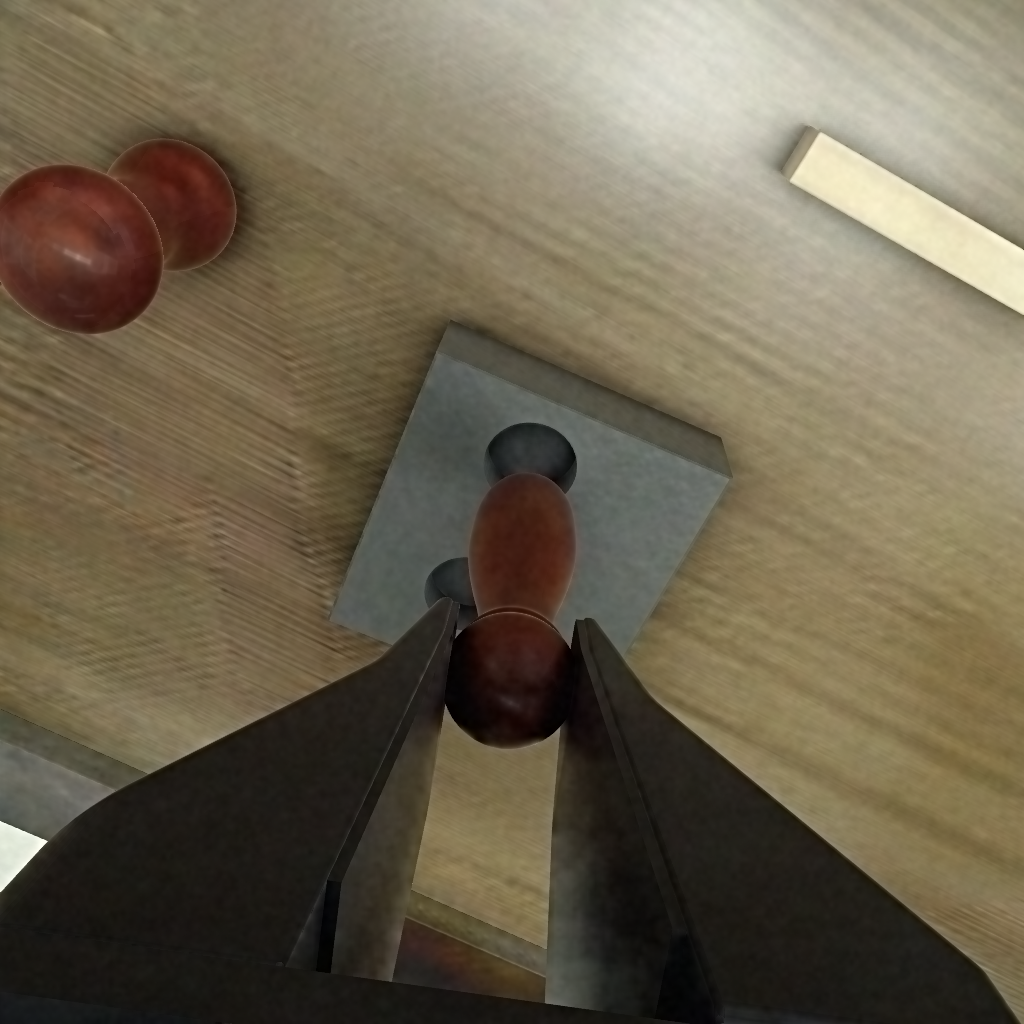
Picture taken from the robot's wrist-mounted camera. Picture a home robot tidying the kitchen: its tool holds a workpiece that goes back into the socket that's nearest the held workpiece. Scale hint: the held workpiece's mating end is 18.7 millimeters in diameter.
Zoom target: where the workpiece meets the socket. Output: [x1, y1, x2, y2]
[330, 370, 800, 840]
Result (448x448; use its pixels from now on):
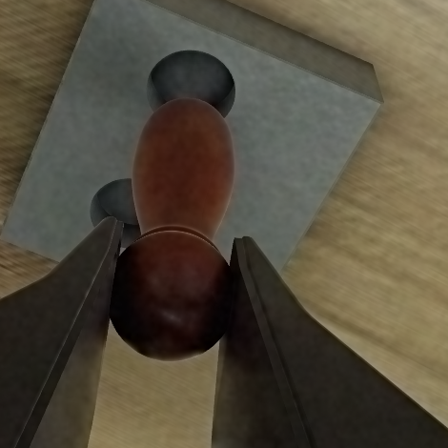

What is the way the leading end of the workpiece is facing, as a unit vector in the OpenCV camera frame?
[0.05, -0.34, 0.94]

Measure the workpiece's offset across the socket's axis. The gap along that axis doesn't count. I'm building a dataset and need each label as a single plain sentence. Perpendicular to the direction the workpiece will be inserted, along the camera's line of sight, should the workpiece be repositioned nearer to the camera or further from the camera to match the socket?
It should be repositioned nearer to the camera.

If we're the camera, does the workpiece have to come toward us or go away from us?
toward us

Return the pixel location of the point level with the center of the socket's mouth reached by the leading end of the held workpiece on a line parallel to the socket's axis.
[191, 98]

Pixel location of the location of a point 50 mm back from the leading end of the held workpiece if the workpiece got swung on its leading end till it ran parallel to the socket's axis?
[168, 284]

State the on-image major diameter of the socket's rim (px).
89 px

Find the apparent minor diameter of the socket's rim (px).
81 px

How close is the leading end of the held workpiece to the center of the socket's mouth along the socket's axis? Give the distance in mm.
17.5 mm

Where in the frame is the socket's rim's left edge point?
[146, 85]

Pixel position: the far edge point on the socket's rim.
[185, 130]

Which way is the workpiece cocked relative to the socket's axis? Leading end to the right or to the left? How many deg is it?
0°

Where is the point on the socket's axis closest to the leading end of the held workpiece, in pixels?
[185, 128]

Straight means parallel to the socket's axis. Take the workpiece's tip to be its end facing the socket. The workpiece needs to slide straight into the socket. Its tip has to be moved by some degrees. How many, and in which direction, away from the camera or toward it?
7 degrees, toward the camera.

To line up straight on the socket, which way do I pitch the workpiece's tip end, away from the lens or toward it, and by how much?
Toward the lens, 7°

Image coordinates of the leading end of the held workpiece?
[187, 135]

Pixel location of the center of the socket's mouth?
[190, 91]

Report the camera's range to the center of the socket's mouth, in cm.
20.4 cm
